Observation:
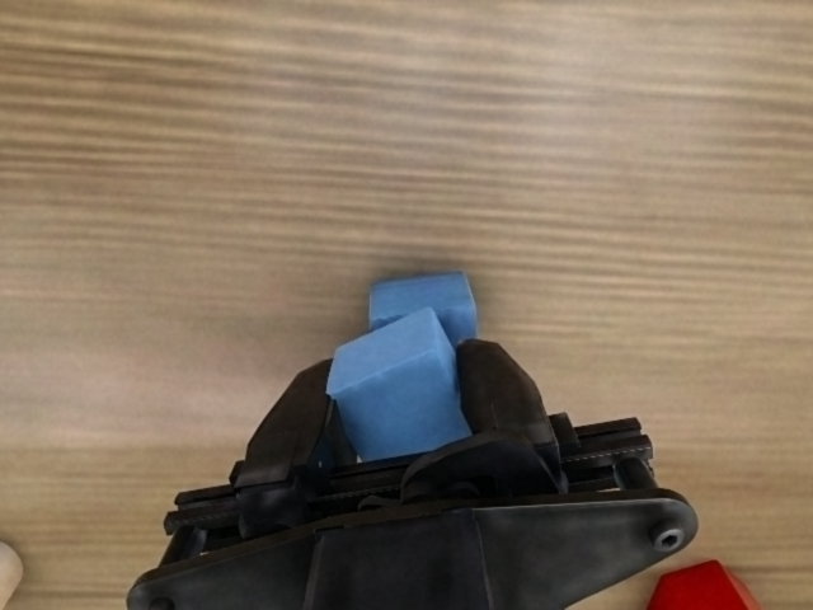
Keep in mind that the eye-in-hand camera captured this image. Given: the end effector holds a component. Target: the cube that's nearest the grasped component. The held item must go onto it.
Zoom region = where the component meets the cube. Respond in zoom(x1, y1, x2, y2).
zoom(300, 280, 560, 540)
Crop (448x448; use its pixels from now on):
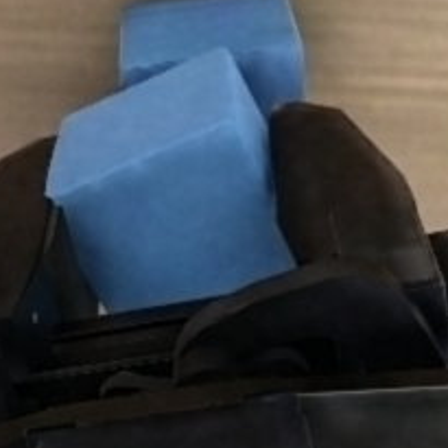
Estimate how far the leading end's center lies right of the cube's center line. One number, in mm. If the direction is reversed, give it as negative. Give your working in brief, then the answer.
Leading end at (181, 154), cube at (218, 136)
Gap along the axis ≈ 3.4 mm
Pushed straight on, it lands at (180, 144)
Its miss has a component of 39.6 px left
Scale that way ≈ 6.11 px/mm
Offset = 39.6 / 6.11 = 6.5 mm
Answer: -6.5
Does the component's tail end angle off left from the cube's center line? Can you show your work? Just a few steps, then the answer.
Leading end at (181, 154)
20 mm back along its center line: (178, 217)
If it were straight, that would be at (188, 222)
The difference has a component of 8.5 px left
At about 6.93 px/mm, that's 8.5 / 6.93 = 1.2 mm
Its tail end leans asin(1.2 / 20) = 3° that way, so its leading end points right
Answer: yes
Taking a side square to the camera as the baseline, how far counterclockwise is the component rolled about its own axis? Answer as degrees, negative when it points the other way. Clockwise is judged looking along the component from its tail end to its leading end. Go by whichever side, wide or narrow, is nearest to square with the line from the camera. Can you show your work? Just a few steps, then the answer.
Across its leading end, its midline runs from (100, 190) to (264, 117)
Square to the camera, that would run from (89, 151) to (272, 157)
So it's rolled about 29° counterclockwise
Answer: 29
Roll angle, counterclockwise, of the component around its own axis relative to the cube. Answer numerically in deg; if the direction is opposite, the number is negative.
21
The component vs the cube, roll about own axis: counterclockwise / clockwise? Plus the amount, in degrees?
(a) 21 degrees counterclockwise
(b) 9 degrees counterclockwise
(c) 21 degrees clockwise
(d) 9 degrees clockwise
a
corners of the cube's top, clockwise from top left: (117, 66), (303, 45), (313, 201), (139, 221)
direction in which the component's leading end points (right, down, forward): [0.01, -0.36, 0.93]
